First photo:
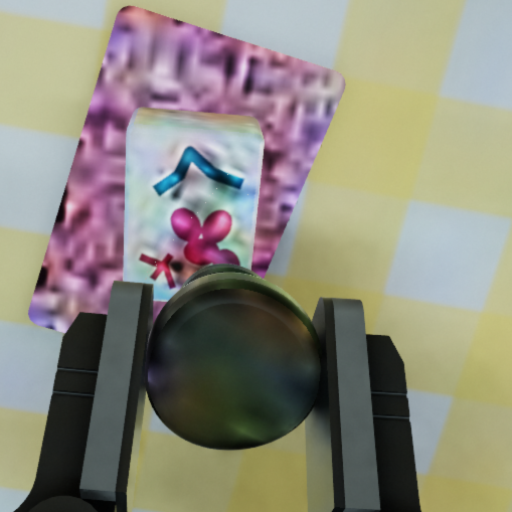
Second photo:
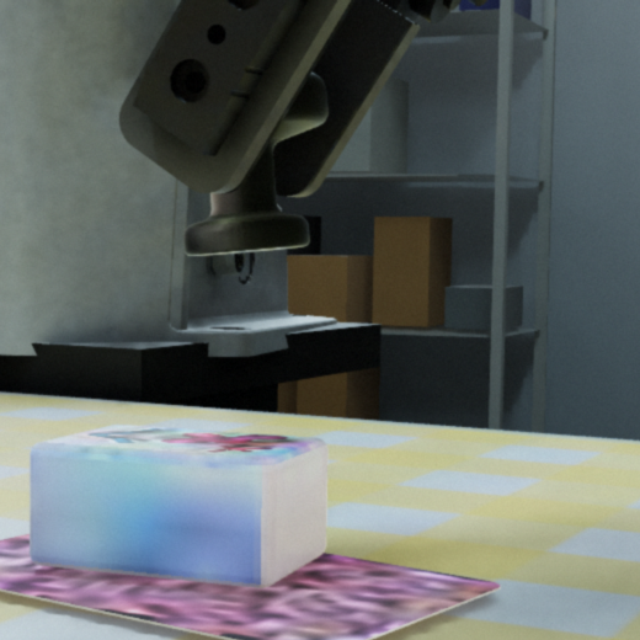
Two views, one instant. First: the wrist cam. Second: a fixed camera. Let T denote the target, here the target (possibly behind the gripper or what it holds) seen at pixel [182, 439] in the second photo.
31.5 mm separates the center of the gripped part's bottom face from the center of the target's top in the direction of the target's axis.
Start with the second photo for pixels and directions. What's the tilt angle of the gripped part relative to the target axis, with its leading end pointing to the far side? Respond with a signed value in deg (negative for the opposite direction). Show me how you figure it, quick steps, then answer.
If it were straight, the gripped part would be seen about 89° from end-on
It's seen about 91° from end-on
Its tail end leans 91 - 89 = 2° to the far side, so its leading end points to the near side
Final answer: -2

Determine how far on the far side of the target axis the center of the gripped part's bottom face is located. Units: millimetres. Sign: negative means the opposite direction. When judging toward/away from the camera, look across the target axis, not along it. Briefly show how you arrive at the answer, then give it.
The second photo: leading end at (247, 251), target at (182, 439)
The first photo: leading end at (226, 313), target at (190, 219)
Let g be the gap along the axis, d the offset away from the second photo's camera, and s the offset to the right in the second photo
s ≈ 10.5 mm
In the second photo it looks 31.8 mm out along the axis: 0.99 g + 0.13 d = 31.8
In the first photo it looks 7.8 mm across the axis (right is positive): 0.93 d + 0.36 s = 7.8
Solving: g = 31.6 mm, d = 4.3 mm
Final answer: +4.3

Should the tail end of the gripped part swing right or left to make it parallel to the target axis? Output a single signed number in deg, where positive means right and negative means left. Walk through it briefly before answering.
Leading end at (247, 251)
10 mm back along its center line: (242, 191)
If it were straight, that would be at (248, 191)
The difference has a component of 5.8 px left
At about 5.95 px/mm, that's 5.8 / 5.95 = 1.0 mm
Its tail end leans asin(1.0 / 10) = 6° that way, so its leading end points right
Final answer: +6

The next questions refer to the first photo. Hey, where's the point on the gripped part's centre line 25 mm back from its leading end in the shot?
(230, 363)

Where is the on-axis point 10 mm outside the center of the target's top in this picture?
(190, 234)

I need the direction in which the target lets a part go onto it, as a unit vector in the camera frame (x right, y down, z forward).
[-0.01, -0.35, 0.94]

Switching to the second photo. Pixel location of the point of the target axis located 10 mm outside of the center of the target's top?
(183, 380)

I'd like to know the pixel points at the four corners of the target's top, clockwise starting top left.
(26, 442), (109, 422), (331, 436), (270, 460)

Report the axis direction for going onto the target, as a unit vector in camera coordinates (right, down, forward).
[-0.01, 1.00, 0.08]

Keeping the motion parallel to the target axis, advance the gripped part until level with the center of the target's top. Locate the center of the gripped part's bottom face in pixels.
(244, 436)

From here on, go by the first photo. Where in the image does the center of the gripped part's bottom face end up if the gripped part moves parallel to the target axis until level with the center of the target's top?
(222, 254)

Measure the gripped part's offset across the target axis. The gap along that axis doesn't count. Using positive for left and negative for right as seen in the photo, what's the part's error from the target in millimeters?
-7.3 mm

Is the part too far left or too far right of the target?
right
